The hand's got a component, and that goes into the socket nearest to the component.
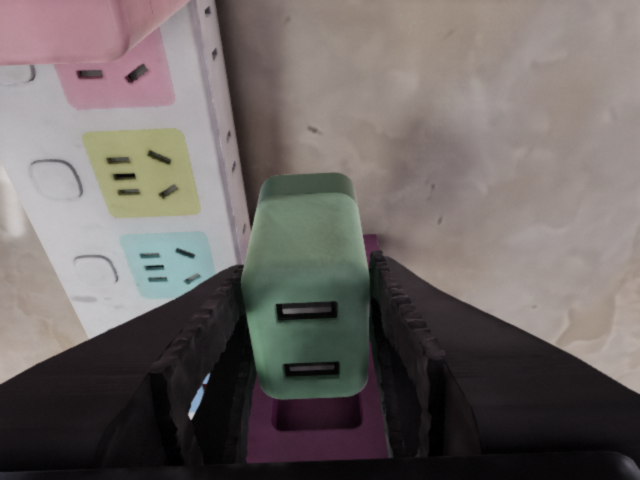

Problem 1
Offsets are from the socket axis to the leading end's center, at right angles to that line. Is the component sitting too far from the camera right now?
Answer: No
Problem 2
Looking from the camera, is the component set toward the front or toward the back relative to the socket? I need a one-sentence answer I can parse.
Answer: It is set toward the front.
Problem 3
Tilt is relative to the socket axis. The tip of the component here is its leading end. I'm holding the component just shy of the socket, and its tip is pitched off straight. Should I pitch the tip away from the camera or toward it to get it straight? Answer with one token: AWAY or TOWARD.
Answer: AWAY
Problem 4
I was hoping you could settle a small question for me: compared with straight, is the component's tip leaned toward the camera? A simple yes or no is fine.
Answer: Yes
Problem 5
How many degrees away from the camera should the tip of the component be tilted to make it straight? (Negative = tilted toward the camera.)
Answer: 4°
